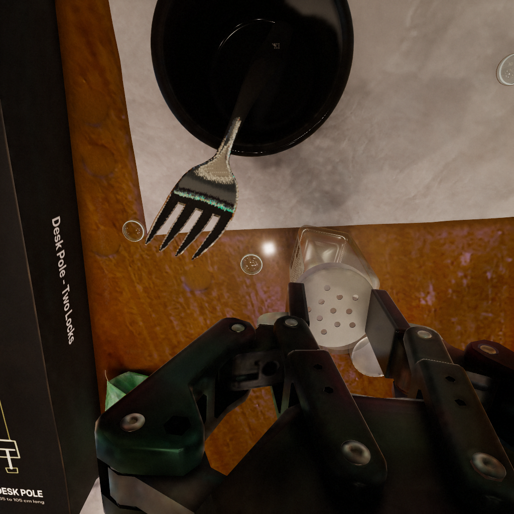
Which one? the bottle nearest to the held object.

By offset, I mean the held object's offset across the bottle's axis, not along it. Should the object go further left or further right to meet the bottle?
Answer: right
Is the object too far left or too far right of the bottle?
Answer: left
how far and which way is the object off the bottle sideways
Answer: 1.6 mm left
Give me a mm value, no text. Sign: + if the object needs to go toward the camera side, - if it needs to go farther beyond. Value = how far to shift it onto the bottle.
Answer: -15.1
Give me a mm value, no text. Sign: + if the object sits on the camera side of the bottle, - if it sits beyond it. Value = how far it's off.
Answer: 15.1
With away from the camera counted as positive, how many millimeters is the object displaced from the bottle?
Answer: -15.1 mm
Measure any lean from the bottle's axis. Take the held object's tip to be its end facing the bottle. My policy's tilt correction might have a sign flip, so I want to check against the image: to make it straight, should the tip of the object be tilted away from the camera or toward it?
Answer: The tip should be tilted toward the camera.
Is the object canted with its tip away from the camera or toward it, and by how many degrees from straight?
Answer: Tip away from the camera, 5°
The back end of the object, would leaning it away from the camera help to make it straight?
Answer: Yes
